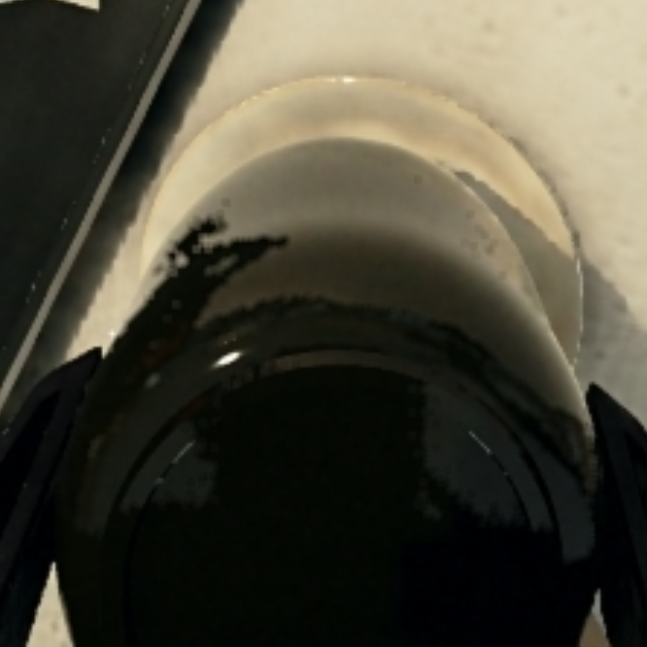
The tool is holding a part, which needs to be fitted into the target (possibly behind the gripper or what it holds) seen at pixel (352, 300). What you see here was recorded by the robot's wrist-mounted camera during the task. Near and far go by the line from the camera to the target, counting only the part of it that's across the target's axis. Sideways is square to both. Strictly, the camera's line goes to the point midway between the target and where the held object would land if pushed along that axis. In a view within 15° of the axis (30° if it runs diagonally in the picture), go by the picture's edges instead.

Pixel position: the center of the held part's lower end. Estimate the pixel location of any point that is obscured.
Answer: [339, 320]

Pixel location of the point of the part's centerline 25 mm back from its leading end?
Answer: [338, 362]

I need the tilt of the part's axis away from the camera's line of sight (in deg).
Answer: 20

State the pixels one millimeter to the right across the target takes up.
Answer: 3.9

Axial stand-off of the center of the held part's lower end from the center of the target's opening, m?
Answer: 0.0143 m

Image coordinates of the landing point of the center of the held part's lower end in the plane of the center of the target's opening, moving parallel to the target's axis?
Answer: [350, 295]

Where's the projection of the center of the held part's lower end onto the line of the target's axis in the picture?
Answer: [341, 325]

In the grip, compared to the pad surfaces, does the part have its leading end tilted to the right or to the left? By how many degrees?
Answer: 1 degree left

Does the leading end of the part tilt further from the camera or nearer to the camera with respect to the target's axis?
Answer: Further

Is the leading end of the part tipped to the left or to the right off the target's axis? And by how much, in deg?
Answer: 8 degrees left

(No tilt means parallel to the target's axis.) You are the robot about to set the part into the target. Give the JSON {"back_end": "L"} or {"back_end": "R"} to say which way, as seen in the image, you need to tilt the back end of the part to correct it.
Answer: {"back_end": "L"}
